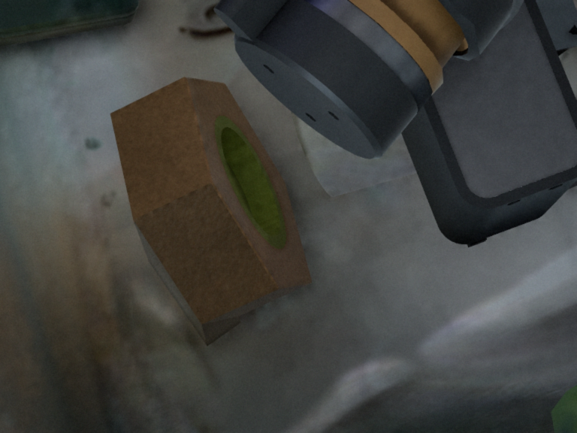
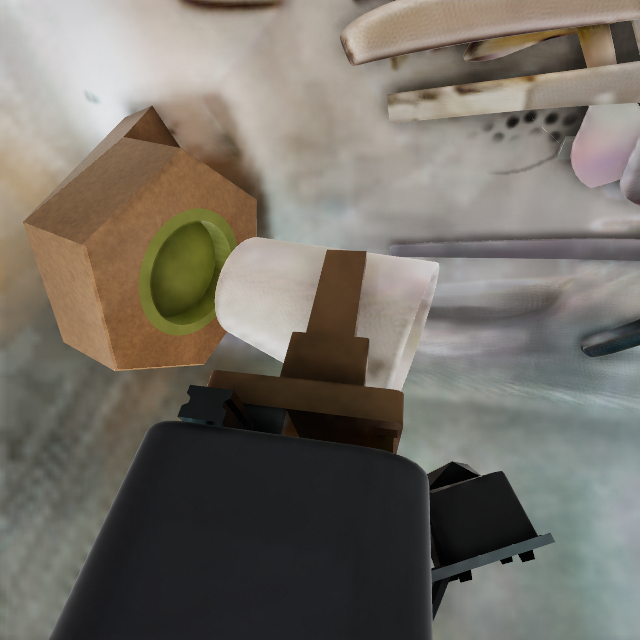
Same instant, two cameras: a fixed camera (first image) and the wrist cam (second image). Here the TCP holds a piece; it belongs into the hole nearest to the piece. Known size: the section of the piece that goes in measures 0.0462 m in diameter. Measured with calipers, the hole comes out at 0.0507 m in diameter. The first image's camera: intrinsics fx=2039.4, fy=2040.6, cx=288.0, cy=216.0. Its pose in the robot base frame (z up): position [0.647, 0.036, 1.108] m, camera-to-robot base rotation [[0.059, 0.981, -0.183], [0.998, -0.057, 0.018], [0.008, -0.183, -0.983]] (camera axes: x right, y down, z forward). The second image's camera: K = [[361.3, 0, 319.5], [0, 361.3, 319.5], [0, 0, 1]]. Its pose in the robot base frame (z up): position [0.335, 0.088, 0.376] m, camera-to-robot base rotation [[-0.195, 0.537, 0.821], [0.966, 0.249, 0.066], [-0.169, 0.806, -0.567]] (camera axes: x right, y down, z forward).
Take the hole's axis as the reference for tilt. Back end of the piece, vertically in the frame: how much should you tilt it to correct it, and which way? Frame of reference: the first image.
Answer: 2°, up

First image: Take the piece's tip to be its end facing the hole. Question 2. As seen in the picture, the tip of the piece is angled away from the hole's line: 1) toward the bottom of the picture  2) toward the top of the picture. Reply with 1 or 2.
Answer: 2
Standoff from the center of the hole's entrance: 29.5 mm

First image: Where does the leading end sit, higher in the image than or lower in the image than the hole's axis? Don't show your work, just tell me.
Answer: Higher

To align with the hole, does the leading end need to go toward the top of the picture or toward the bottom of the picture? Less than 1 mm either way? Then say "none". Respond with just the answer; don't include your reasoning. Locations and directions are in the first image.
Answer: Down
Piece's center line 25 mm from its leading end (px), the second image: (295, 302)
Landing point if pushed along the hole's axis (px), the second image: (197, 268)
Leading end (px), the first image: (312, 148)
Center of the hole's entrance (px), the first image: (250, 181)

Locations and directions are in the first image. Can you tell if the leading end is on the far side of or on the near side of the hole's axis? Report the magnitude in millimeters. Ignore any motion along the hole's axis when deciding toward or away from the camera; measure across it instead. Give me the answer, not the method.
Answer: Far side, 2.8 mm

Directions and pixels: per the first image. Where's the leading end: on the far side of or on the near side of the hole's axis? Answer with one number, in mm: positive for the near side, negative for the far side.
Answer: -2.8
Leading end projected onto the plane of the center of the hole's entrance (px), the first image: (251, 178)
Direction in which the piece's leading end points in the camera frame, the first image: [-0.90, 0.38, 0.21]
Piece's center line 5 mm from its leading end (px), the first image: (323, 144)
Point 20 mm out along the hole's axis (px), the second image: (228, 286)
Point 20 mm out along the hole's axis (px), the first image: (292, 161)

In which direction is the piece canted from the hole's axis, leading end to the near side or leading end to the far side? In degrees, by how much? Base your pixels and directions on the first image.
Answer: Near side, 2°
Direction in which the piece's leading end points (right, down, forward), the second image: [-0.89, -0.31, 0.33]
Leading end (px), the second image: (246, 285)
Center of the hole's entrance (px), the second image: (195, 274)

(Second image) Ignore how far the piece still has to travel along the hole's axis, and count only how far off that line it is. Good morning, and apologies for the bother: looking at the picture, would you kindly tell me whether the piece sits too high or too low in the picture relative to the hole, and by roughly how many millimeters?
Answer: Too high, by 3.1 mm

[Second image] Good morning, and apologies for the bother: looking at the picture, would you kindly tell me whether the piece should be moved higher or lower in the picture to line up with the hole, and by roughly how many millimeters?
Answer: Lower, by 3.1 mm

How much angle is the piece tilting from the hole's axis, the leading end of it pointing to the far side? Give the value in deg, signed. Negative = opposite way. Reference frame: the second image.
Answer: -3

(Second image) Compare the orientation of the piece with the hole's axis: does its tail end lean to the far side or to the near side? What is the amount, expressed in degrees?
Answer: Far side, 3°
